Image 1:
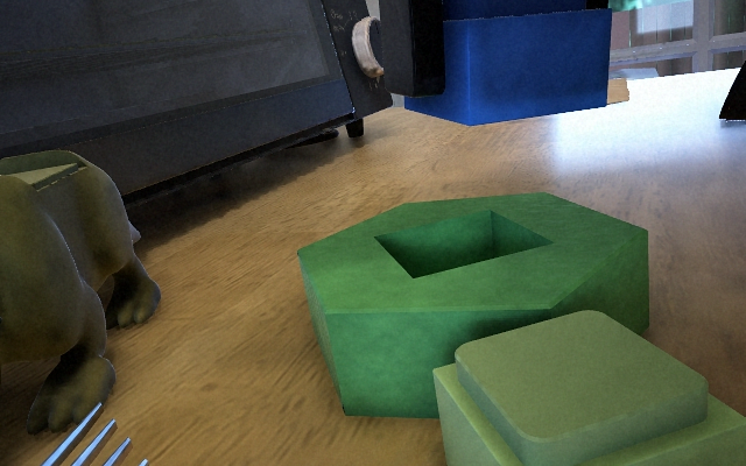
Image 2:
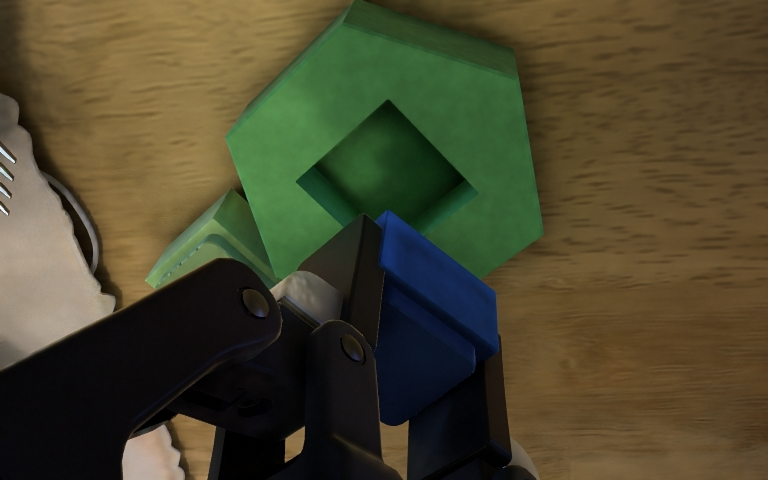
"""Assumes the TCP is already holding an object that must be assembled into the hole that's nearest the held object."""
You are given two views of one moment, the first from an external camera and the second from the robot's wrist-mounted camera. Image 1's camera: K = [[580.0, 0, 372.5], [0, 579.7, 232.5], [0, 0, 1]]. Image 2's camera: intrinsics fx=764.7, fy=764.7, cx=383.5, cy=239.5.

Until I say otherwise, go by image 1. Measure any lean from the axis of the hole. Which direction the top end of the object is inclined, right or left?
It is inclined to the right.

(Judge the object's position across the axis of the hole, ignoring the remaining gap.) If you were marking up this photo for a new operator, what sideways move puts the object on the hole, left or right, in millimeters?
Left, 12.6 mm

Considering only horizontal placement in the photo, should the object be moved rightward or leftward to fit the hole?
It should be moved leftward.

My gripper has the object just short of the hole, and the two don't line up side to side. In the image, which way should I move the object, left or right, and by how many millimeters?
Left, 12.6 mm
